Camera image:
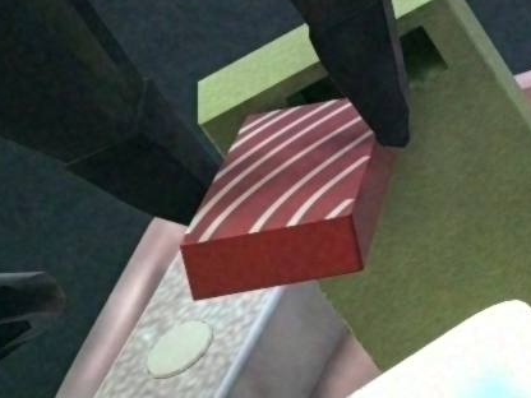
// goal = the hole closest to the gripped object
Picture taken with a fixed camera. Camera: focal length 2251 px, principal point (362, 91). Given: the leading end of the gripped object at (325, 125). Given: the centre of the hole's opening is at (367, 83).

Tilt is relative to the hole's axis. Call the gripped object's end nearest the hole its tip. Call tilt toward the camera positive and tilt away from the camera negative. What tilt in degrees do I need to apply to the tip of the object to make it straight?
+16°
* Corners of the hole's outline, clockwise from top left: (284, 98), (421, 24), (449, 68), (314, 140)
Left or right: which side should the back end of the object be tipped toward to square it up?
Right
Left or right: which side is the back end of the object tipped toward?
Left
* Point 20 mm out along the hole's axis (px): (374, 139)
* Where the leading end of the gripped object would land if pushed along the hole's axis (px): (324, 116)
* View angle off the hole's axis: 30 deg
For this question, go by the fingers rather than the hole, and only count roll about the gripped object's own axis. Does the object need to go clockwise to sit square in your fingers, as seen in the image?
No
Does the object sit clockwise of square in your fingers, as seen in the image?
Yes
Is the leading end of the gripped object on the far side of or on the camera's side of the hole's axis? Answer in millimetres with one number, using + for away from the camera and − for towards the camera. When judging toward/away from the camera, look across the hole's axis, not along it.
+6
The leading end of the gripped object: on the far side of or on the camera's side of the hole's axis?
Far side
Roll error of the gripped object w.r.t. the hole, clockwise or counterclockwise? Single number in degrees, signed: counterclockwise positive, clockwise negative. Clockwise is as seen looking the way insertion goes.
-17
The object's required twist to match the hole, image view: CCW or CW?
CCW
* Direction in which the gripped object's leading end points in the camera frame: [0.10, -0.26, 0.96]
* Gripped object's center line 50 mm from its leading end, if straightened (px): (340, 282)
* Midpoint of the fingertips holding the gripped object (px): (317, 183)
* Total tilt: 17 deg
